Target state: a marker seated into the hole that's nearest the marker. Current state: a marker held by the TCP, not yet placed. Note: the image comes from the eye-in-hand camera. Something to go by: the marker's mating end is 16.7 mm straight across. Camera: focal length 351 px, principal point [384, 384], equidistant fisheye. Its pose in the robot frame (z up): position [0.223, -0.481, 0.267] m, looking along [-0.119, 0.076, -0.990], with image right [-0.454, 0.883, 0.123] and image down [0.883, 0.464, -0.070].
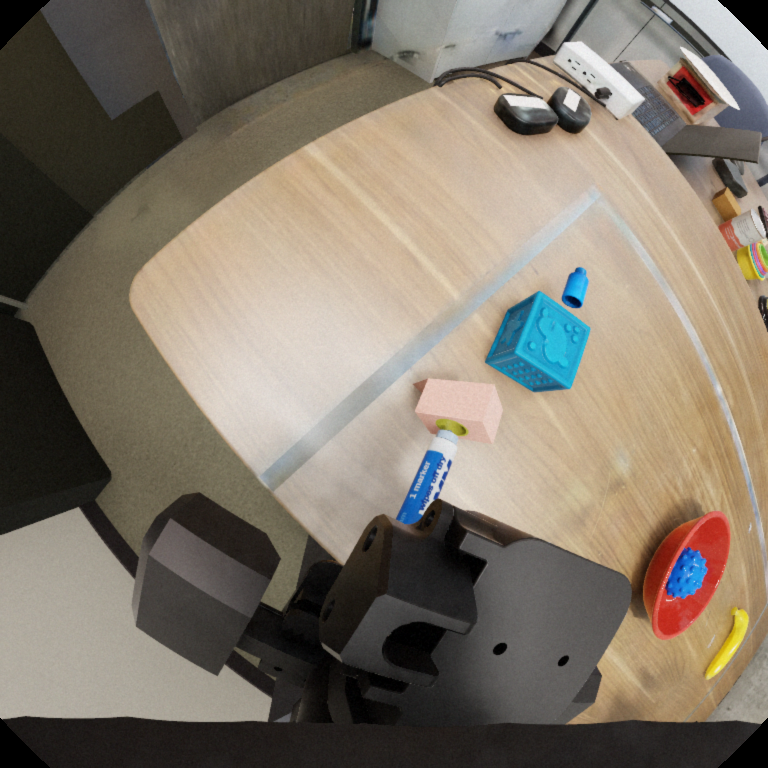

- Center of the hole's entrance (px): [452, 427]
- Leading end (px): [450, 430]
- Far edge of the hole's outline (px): [450, 433]
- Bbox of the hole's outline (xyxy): [437, 420, 466, 435]
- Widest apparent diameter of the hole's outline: 30 px
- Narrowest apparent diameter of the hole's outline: 12 px
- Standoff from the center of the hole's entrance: 2.8 mm
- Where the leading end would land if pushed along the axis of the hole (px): [451, 426]
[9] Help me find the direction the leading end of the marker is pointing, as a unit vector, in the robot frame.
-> [-0.95, 0.03, -0.32]
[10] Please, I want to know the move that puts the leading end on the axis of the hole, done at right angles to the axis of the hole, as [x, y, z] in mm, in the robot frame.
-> [0.5, 1.2, -1.6]
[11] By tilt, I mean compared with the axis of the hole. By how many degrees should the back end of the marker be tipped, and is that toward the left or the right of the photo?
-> 2°, toward the right.
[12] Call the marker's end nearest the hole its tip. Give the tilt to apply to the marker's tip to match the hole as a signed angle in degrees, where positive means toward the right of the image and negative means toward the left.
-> -2°
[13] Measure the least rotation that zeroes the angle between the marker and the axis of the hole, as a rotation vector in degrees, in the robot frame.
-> [-1, 0, 2]
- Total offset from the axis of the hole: 2.1 mm
